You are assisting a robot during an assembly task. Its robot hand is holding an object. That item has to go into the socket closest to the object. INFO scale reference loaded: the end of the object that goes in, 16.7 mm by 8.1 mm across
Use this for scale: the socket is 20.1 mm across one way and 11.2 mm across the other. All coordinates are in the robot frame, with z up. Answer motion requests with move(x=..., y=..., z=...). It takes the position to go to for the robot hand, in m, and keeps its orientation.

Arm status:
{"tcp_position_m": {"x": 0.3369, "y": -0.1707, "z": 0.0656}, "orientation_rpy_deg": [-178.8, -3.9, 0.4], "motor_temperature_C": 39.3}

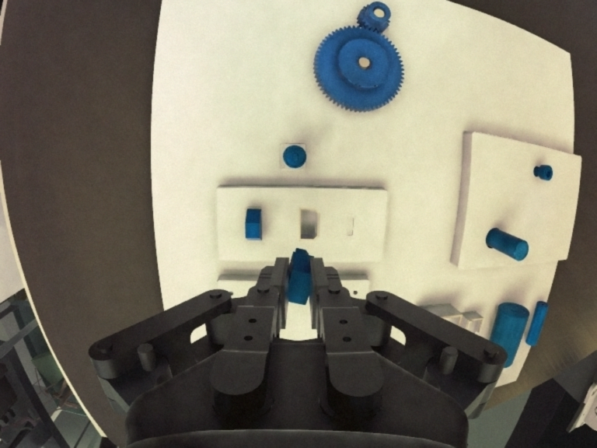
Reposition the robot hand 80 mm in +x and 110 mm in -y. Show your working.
Now at {"x": 0.3369, "y": -0.1707, "z": 0.0656}
Move by {"x": 0.0800, "y": -0.1100, "z": 0.0000}
x: 0.3369 + 0.0800 = 0.4169
y: -0.1707 - 0.1100 = -0.2807
z: 0.0656 + 0.0000 = 0.0656
Answer: move(x=0.4169, y=-0.2807, z=0.0656)
